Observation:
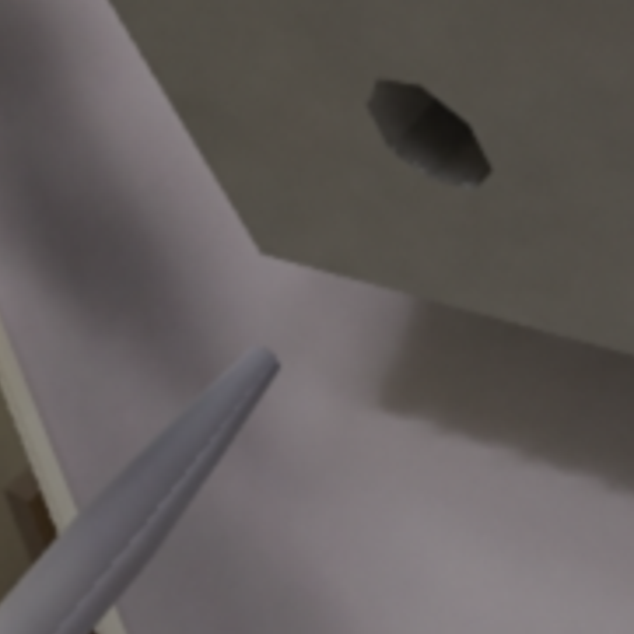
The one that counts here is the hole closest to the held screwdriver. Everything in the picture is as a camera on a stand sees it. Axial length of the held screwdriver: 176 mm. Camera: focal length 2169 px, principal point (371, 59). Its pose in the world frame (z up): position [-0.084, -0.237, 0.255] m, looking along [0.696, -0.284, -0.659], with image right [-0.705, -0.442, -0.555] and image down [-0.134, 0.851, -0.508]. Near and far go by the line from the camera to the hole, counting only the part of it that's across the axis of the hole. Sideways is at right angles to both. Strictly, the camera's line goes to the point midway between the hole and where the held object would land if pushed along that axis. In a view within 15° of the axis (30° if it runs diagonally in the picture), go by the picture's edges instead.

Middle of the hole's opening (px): (428, 137)
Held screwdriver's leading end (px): (268, 355)
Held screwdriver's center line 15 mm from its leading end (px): (143, 507)
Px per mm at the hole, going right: 12.3
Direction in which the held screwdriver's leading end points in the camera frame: [0.56, -0.64, 0.53]
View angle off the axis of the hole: 62 deg
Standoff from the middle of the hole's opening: 25.0 mm
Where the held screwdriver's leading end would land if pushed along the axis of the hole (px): (464, 131)
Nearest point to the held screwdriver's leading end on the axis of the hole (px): (235, 356)
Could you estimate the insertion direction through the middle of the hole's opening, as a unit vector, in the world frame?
[0.00, -0.95, -0.32]
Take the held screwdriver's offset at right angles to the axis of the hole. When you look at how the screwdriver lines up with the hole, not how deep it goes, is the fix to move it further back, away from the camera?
Yes
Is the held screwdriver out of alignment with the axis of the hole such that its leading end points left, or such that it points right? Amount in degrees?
1 deg left
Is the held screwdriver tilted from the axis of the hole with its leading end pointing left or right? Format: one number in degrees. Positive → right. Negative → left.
-1
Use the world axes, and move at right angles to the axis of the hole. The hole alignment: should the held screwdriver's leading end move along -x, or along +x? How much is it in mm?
4.8 mm +x
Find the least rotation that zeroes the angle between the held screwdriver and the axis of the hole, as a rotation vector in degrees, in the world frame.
[-1, 1, -3]
